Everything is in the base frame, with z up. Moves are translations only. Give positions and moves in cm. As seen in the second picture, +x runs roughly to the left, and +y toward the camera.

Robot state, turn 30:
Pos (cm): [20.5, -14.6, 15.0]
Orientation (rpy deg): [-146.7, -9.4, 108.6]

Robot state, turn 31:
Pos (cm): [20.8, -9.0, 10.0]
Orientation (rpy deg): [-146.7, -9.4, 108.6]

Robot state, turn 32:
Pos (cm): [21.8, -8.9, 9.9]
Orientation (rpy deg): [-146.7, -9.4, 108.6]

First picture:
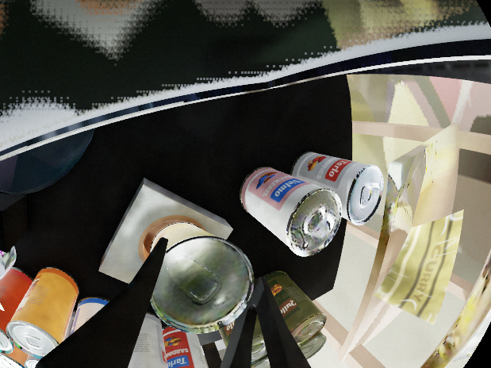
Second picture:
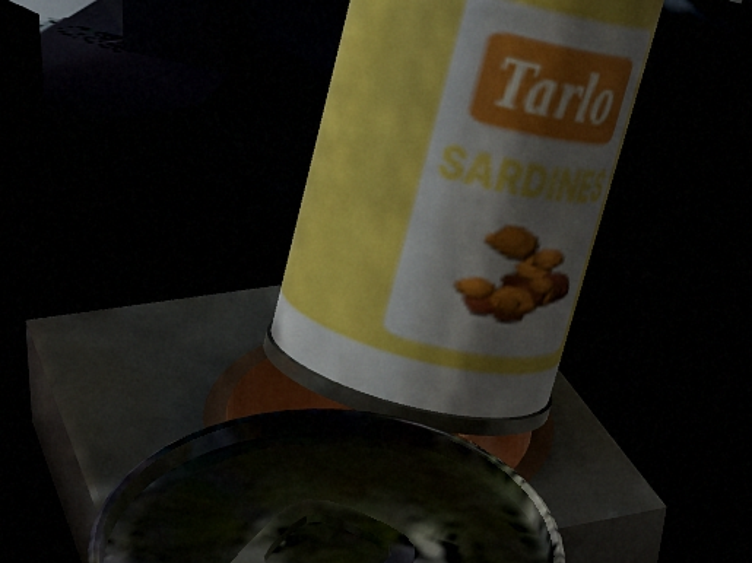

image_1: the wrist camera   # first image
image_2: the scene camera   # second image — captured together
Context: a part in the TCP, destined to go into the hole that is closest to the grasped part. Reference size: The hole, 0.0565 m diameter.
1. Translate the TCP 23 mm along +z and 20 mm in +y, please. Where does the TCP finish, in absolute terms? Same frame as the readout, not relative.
[21.8, -6.9, 12.2]
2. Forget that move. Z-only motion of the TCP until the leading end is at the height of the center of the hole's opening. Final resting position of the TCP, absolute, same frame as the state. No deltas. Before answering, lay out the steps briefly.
Now at [21.8, -8.9, 9.9]
Move by [0.0, 0.0, -1.0]
x: 21.8 + 0.0 = 21.8
y: -8.9 + 0.0 = -8.9
z: 9.9 - 1.0 = 8.9
Answer: [21.8, -8.9, 8.9]
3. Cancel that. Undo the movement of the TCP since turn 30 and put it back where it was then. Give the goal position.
[20.5, -14.6, 15.0]
